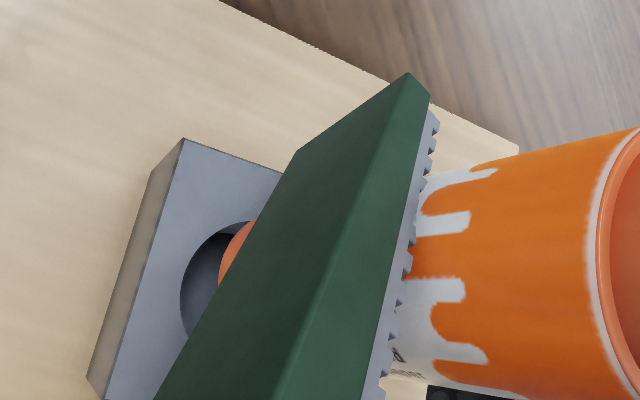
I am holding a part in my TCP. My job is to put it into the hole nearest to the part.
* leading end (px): (284, 283)
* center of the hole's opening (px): (258, 298)
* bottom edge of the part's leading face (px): (286, 356)
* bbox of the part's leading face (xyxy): [217, 212, 344, 356]
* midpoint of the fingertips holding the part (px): (438, 219)
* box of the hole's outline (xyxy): [179, 220, 329, 379]
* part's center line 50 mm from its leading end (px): (472, 277)
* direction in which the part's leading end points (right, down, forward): [-0.52, 0.12, 0.85]
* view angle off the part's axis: 28°
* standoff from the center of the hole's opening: 6.4 mm
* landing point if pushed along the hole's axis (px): (273, 284)

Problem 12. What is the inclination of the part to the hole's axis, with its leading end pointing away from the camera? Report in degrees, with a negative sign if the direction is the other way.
-8

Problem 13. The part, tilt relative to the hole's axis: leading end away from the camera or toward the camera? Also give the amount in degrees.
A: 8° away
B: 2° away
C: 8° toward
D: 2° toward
C

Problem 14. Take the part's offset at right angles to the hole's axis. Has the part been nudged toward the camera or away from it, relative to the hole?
Away from it

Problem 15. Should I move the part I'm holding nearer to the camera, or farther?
I should move it nearer.

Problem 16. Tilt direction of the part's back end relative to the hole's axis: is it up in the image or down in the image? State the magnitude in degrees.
down, 1°

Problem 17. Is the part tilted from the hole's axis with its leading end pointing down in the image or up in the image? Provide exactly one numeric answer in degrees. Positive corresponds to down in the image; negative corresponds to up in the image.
-1
